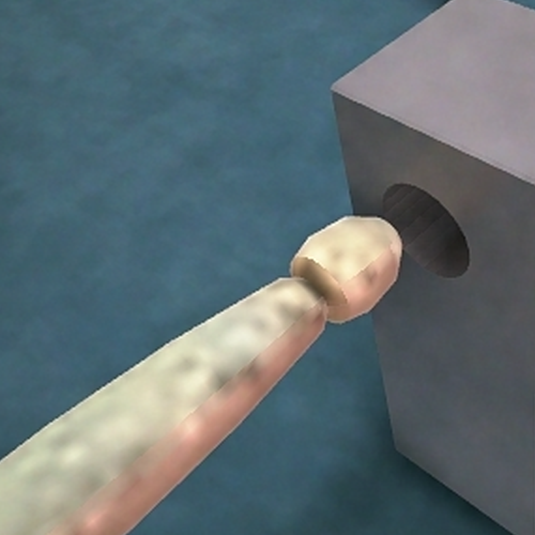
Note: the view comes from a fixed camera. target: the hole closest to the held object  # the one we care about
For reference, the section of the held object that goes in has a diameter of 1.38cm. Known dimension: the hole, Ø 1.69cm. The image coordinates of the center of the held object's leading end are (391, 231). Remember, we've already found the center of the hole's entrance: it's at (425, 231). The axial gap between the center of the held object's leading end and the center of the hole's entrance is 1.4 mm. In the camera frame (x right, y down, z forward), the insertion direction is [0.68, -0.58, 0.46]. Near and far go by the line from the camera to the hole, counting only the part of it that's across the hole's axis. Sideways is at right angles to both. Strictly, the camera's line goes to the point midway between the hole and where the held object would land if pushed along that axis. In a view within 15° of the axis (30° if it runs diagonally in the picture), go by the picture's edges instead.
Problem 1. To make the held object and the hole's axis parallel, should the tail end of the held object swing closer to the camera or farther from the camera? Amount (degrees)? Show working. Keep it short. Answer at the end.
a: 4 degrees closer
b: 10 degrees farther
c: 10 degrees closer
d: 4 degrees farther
Leading end at (391, 231)
50 mm back along its center line: (131, 443)
If it were straight, that would be at (131, 450)
The difference has a component of 4.5 px closer to the camera
At about 1.39 px/mm, that's 4.5 / 1.39 = 3.2 mm
Its tail end leans asin(3.2 / 50) = 4° that way, so its leading end points farther from the camera
Final answer: d
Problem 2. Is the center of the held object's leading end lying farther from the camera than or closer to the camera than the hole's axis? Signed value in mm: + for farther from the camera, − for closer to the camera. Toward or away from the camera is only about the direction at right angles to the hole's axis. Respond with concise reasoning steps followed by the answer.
Leading end at (391, 231), hole at (425, 231)
Gap along the axis ≈ 1.4 mm
Pushed straight in, it lands at (397, 226)
Its miss has a component of 17.2 px farther from the camera
Scale that way ≈ 3.35 px/mm
Offset = 17.2 / 3.35 = 5.1 mm
Final answer: 5.1
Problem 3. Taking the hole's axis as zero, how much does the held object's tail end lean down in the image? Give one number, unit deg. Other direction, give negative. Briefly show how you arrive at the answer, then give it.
Leading end at (391, 231)
50 mm back along its center line: (131, 443)
If it were straight, that would be at (131, 450)
The difference has a component of 5.3 px up in the image
At about 7.9 px/mm, that's 5.3 / 7.9 = 0.7 mm
Its tail end leans asin(0.7 / 50) = 1° that way, so its leading end points down in the image
Final answer: -1
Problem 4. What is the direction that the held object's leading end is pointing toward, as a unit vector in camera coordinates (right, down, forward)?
[0.66, -0.54, 0.51]
